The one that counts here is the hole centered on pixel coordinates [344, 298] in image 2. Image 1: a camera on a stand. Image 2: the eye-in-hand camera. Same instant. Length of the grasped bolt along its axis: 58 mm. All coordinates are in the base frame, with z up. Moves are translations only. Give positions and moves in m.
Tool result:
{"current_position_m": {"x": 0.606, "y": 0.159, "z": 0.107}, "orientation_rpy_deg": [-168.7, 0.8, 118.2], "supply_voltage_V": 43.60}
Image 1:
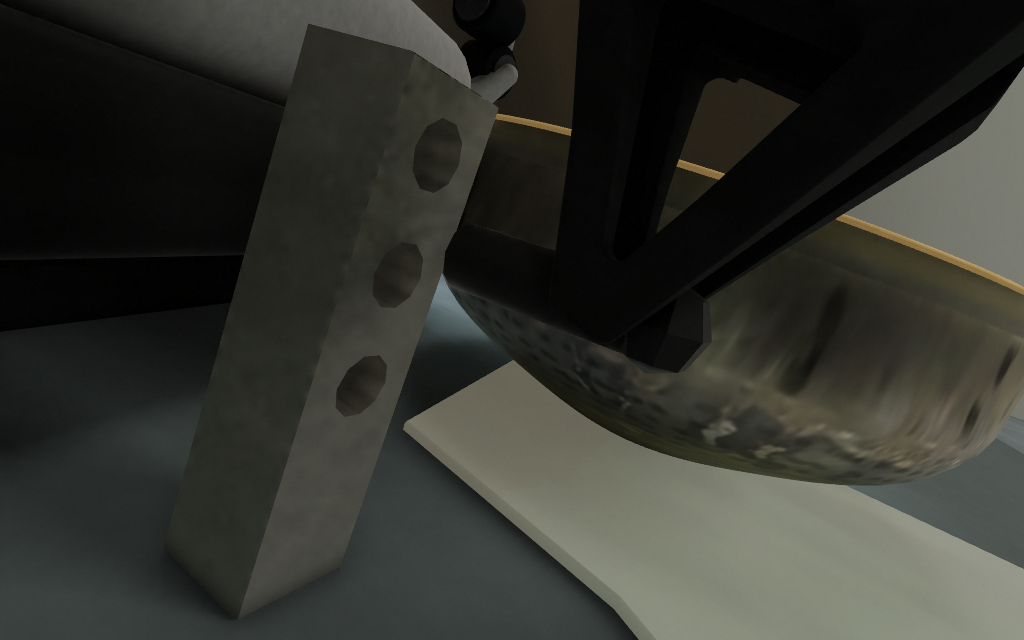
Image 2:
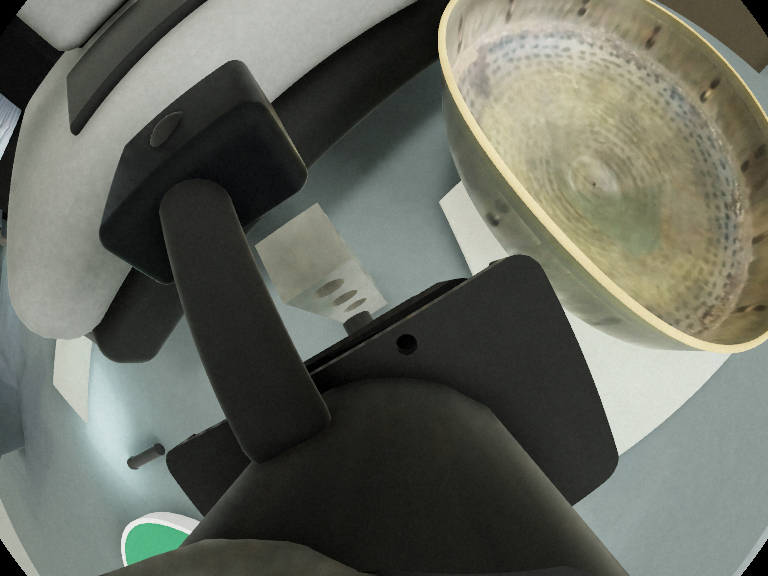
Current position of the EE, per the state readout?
{"x": 0.606, "y": 0.159, "z": 0.107}
